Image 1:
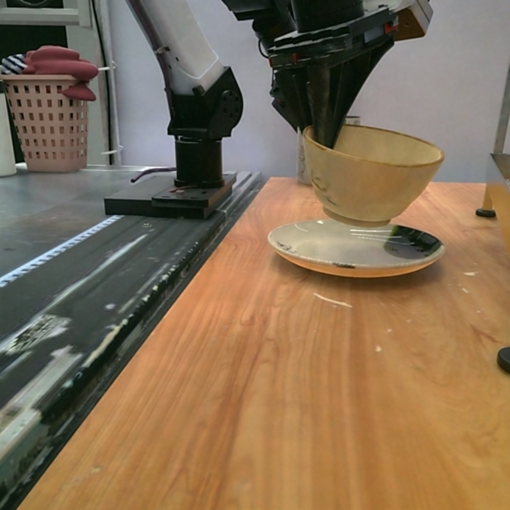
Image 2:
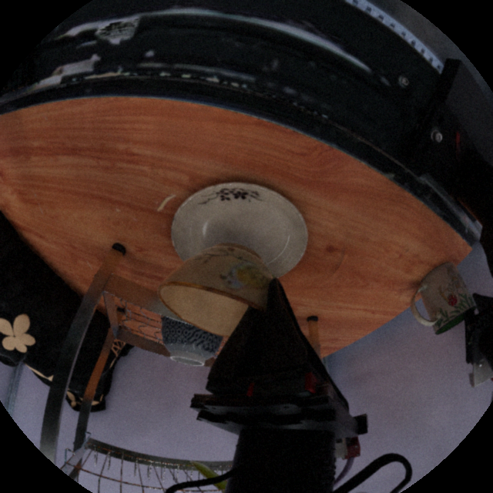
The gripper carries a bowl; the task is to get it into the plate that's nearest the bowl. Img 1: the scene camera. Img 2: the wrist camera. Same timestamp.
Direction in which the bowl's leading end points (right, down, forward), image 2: [0.23, -0.73, 0.64]
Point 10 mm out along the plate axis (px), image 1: (354,228)
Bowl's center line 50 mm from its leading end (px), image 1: (368,157)
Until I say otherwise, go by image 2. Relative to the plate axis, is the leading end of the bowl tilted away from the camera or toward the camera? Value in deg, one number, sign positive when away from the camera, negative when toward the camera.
-5
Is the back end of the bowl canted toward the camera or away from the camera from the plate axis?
Away
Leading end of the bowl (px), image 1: (356,213)
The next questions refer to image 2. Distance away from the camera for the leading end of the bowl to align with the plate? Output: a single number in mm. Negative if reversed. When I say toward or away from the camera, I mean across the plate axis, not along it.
0
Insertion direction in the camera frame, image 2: [0.05, -0.70, 0.71]
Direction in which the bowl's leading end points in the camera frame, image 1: [-0.10, 0.88, 0.47]
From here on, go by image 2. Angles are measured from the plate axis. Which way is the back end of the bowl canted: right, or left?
It's canted left.
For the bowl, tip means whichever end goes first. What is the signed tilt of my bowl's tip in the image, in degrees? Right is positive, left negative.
10°
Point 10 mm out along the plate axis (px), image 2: (238,252)
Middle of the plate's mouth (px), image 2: (239,245)
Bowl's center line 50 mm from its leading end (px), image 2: (221,306)
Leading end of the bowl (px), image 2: (236,262)
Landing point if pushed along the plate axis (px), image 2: (237,245)
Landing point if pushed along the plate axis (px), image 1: (354,240)
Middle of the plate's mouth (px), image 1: (353,239)
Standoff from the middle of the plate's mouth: 24 mm
